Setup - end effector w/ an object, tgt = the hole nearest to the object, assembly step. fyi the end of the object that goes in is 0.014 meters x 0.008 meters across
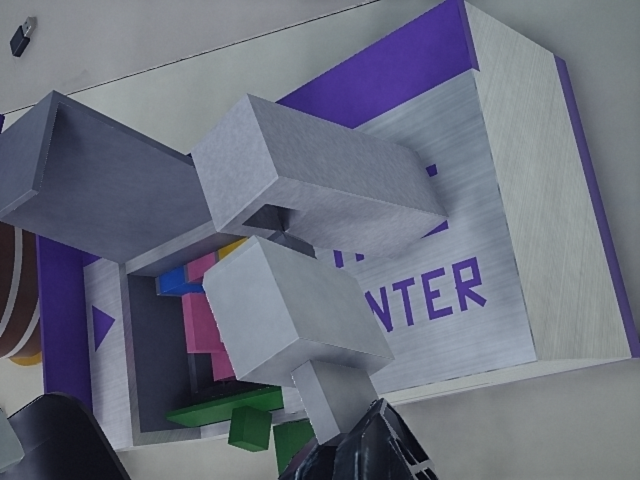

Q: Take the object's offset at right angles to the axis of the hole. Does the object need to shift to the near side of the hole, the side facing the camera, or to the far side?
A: near
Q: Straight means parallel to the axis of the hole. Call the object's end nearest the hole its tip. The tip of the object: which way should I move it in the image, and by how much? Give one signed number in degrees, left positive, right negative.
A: -3°
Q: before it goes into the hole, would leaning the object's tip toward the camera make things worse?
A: no
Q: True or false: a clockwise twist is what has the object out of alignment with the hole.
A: True
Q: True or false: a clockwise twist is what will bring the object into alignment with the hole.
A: False
